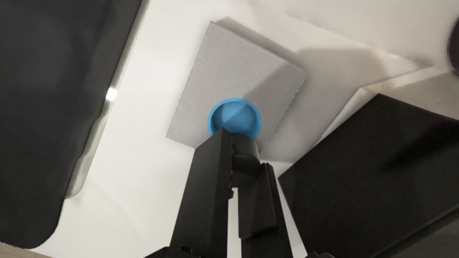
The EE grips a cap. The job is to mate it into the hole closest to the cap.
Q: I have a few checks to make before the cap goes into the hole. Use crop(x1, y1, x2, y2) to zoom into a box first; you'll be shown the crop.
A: crop(160, 60, 310, 210)
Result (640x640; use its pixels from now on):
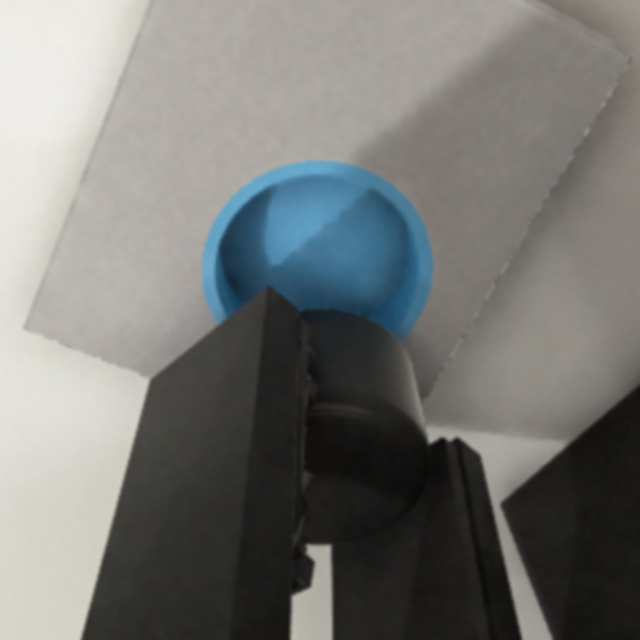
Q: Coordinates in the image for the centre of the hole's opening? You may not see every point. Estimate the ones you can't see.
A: (317, 274)
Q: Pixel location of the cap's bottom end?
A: (318, 384)
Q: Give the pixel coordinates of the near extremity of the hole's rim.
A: (306, 174)
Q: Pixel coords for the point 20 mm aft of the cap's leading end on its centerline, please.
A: (324, 466)
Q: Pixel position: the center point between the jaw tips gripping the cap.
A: (320, 422)
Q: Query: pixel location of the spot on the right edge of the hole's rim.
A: (419, 262)
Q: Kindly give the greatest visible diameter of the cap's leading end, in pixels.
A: 190 px
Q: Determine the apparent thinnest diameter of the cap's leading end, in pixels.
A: 144 px
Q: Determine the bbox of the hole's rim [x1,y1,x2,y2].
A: [214, 174, 419, 365]
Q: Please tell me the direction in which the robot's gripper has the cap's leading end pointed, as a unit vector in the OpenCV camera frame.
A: [-0.03, -0.57, 0.82]
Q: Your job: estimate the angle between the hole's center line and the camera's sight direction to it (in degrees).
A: 22°
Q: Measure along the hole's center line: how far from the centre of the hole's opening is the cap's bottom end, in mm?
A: 7.2 mm
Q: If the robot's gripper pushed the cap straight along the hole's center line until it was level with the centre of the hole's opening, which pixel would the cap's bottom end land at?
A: (316, 365)
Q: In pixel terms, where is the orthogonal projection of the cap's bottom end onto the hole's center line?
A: (319, 289)
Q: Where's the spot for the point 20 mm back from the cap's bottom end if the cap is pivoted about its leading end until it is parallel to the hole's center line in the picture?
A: (324, 445)
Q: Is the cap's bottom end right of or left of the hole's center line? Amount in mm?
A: left, 2.1 mm
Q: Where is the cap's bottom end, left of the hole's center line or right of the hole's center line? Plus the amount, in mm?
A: left, 2.1 mm
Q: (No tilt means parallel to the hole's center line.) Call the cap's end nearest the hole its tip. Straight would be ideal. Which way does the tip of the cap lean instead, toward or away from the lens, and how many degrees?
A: Toward the lens, 12°
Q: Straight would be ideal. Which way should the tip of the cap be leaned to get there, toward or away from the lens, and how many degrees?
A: Away from the lens, 12°
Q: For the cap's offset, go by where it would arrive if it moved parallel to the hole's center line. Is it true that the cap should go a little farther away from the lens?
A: No
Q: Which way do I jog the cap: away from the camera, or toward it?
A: toward
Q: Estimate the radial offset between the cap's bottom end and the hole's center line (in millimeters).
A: 18.4 mm
